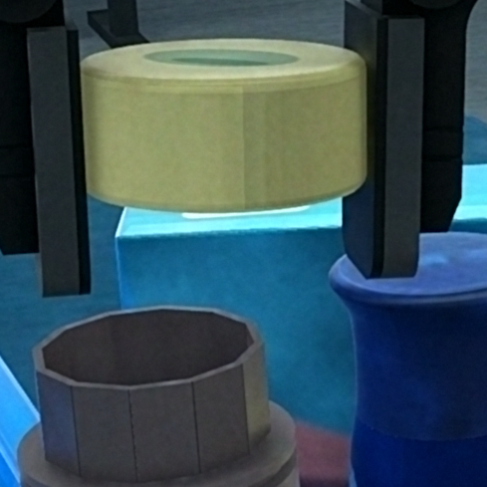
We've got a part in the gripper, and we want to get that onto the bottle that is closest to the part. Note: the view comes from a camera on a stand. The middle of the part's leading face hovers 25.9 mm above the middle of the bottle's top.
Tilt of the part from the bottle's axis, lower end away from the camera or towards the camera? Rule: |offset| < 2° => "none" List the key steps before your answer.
If it were straight, the part would be seen about 74° from end-on
It's seen about 78° from end-on
Its upper end leans 78 - 74 = 4° away from the camera, so its lower end points towards the camera
Final answer: Towards
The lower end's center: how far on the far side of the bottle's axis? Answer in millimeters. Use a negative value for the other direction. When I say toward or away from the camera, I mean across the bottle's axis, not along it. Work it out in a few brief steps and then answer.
Lower end at (223, 184), bottle at (146, 345)
Gap along the axis ≈ 25.9 mm
Pushed straight on, it lands at (237, 357)
Its miss has a component of 19.8 px towards the camera
Scale that way ≈ 2.43 px/mm
Offset = 19.8 / 2.43 = 8.1 mm
Final answer: -8.1
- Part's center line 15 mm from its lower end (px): (221, 78)
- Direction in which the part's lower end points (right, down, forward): [0.02, 0.98, 0.22]
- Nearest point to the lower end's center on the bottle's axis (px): (131, 176)
